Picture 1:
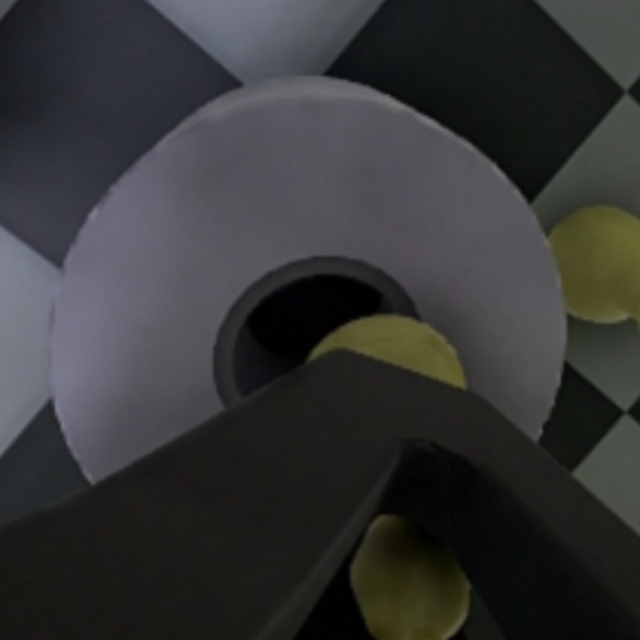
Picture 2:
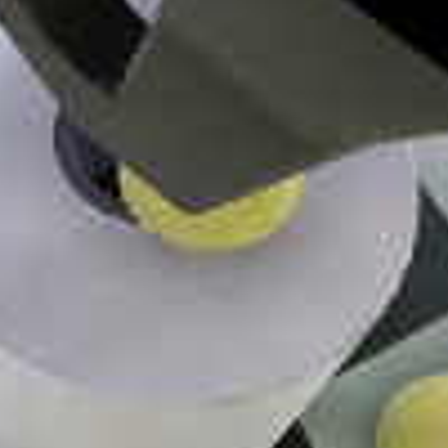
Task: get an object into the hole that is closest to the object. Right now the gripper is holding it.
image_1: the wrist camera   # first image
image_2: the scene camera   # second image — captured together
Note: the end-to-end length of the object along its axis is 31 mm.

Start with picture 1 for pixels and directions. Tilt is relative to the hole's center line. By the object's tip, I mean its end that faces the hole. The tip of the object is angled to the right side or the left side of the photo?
It is angled to the right side.
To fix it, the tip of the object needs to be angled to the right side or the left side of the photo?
It needs to be angled to the left side.
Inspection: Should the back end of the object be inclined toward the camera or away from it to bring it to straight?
The back end should be inclined 5° toward the camera.
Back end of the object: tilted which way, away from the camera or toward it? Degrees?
Away from the camera, 5°
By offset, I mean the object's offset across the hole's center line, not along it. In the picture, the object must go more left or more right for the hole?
More left
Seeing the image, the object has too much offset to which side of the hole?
The right
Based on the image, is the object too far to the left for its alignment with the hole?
No
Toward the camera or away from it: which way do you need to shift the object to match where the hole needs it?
Toward
